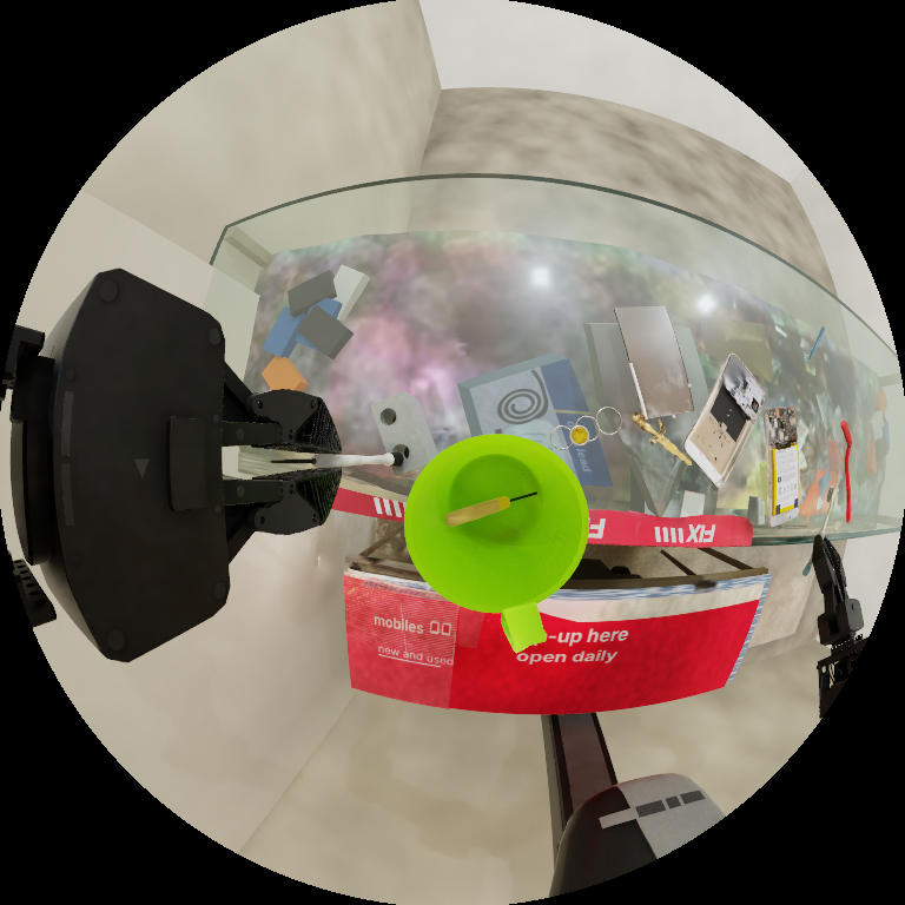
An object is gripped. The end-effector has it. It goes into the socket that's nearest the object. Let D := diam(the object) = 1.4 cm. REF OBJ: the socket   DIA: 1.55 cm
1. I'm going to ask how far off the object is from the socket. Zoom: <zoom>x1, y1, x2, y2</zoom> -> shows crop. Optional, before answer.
<zoom>320, 400, 440, 520</zoom>
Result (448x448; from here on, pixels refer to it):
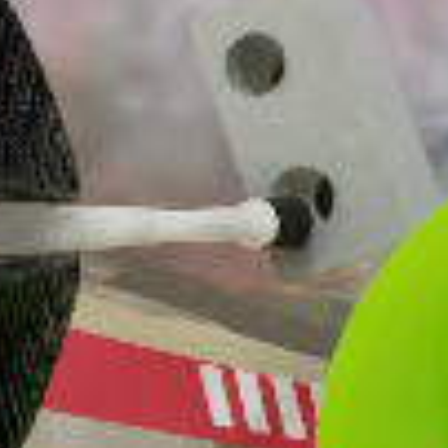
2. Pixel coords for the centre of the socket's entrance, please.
(302, 198)
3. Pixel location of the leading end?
(289, 223)
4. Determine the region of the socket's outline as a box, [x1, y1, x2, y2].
[270, 164, 334, 232]
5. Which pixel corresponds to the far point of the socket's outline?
(270, 199)
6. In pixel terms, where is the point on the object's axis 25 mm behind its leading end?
(225, 224)
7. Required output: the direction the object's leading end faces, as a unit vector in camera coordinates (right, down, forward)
[0.39, 0.01, 0.92]
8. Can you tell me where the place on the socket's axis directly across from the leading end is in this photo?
(297, 198)
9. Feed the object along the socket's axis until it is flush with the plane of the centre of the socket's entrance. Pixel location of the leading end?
(294, 223)
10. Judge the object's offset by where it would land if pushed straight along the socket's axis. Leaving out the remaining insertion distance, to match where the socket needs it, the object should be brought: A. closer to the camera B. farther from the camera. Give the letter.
A
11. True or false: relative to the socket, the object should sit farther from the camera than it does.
False
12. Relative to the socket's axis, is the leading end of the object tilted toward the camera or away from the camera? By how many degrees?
15 degrees toward
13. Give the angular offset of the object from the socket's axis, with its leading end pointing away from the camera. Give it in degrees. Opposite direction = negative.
-15
